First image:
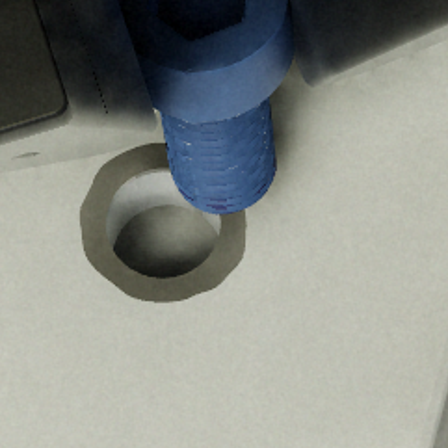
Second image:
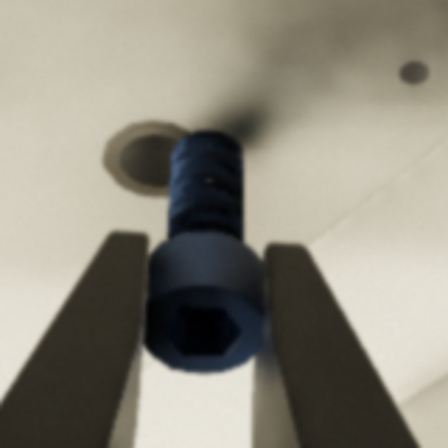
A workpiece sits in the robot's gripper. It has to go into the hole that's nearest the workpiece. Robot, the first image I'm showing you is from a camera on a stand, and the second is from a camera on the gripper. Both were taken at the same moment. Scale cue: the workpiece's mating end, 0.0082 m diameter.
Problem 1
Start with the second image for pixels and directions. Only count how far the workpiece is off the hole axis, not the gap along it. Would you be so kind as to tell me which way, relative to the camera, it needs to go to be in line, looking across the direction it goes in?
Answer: Away from the camera

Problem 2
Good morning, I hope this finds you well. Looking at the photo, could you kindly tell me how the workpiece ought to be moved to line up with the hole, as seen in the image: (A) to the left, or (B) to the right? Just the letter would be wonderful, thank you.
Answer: A

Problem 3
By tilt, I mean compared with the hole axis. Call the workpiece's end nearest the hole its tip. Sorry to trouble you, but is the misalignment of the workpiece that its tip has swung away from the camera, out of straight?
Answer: Yes

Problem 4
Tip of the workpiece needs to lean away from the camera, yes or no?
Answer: No
